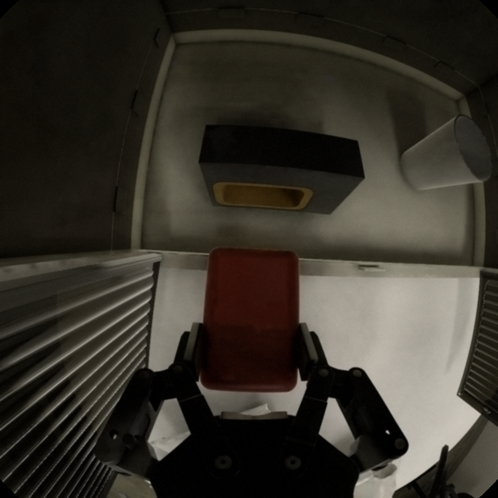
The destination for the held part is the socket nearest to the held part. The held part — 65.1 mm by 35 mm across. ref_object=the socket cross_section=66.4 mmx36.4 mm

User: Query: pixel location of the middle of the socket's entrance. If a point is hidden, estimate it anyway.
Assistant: (262, 196)

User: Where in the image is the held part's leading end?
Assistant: (253, 253)

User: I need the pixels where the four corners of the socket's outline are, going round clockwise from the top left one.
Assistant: (220, 184), (306, 190), (296, 208), (223, 203)

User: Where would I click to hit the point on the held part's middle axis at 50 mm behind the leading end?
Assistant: (251, 320)

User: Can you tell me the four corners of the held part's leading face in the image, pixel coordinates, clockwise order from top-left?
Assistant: (213, 245), (295, 249), (288, 260), (217, 256)

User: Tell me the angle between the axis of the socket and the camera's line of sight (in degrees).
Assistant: 64°

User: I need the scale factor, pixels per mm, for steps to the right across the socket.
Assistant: 1.2

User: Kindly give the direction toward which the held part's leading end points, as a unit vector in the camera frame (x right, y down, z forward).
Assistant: [0.04, -0.94, 0.33]

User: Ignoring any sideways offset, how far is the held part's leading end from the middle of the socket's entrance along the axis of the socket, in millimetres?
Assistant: 48.5 mm

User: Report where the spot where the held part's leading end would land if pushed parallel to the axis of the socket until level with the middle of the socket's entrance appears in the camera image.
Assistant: (256, 195)

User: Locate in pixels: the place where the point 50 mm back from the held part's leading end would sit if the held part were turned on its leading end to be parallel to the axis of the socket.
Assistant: (250, 320)

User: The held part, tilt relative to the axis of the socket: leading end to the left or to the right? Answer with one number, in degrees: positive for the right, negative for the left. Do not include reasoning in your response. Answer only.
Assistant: -1

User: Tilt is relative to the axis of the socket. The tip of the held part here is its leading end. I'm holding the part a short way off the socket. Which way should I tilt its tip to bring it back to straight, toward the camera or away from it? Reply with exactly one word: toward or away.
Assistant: toward

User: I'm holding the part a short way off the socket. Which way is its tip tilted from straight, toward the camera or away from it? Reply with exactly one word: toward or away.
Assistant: away

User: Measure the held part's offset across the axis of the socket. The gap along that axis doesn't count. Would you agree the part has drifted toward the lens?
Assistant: Yes

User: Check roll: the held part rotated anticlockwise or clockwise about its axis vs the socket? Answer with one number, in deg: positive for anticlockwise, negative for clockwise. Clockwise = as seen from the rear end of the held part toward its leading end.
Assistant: 0
